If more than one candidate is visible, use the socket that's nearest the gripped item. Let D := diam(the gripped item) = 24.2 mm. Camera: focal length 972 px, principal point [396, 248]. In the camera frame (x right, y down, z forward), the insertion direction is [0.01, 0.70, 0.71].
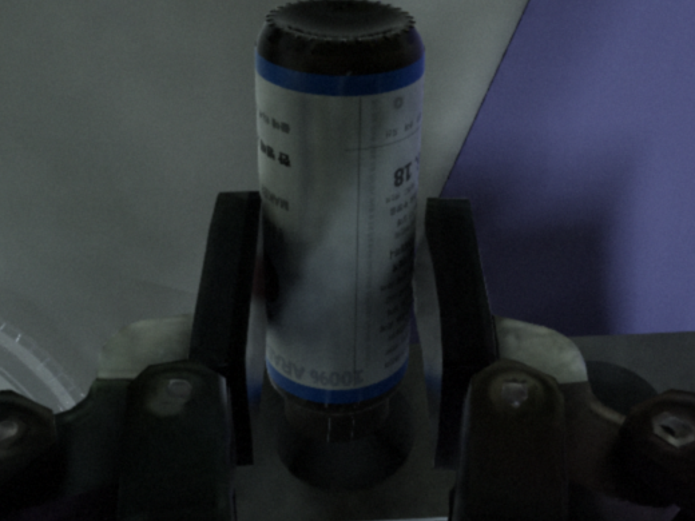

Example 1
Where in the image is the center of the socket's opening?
[344, 428]
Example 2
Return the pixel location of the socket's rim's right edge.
[415, 421]
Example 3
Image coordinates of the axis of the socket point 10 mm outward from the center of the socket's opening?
[342, 394]
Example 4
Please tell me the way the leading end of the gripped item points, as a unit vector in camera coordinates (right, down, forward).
[-0.04, 0.86, 0.51]
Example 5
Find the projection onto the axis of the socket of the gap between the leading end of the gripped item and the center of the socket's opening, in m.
0.0029 m
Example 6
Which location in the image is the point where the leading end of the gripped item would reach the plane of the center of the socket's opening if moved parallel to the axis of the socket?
[337, 417]
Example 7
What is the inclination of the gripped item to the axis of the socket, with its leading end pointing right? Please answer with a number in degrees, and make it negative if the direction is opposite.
-4
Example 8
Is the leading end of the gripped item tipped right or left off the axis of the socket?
left
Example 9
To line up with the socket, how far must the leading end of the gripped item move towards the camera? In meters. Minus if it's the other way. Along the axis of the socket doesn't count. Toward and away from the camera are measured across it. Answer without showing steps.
0.0026
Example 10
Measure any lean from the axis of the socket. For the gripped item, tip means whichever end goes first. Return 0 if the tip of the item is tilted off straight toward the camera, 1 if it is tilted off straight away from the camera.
0
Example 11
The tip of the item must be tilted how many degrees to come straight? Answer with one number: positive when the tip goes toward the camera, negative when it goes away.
-15°
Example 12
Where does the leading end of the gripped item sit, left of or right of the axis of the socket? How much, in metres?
left, 0.0011 m
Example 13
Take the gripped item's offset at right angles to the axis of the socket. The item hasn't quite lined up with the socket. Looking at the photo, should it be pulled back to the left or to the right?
It should be pulled back to the right.
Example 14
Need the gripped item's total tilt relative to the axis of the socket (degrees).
15°
